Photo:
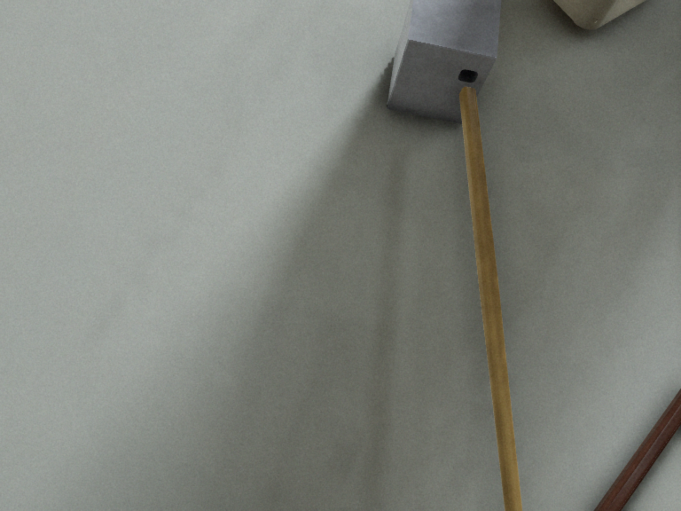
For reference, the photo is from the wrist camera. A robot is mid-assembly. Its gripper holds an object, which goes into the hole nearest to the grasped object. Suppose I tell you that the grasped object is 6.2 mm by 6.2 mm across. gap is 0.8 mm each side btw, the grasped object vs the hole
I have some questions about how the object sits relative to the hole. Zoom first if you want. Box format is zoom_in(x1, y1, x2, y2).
zoom_in(420, 50, 520, 150)
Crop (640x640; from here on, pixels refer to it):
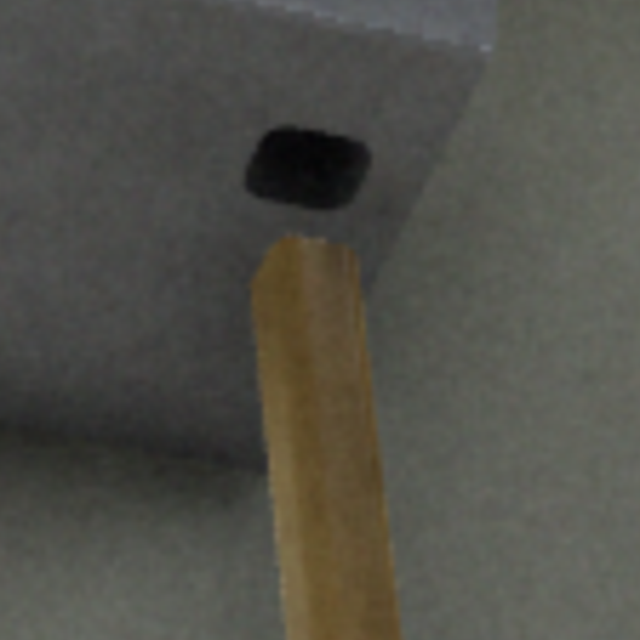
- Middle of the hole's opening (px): x=307, y=169
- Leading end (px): x=302, y=264
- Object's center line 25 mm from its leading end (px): x=334, y=554
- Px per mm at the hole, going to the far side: 9.7
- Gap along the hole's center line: 8.5 mm
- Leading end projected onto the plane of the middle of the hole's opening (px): x=312, y=164
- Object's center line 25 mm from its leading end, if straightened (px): x=273, y=572
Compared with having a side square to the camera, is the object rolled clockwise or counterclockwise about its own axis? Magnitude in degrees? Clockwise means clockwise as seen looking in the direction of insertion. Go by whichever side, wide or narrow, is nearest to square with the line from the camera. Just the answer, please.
Clockwise, 26°
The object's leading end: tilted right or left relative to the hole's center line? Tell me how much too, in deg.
Left, 9°
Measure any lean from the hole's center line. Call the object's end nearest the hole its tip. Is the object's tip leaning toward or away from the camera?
It's leaning away from the camera.
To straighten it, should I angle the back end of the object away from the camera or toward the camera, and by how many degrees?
Away from the camera, 4 degrees
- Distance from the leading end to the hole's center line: 0.6 mm
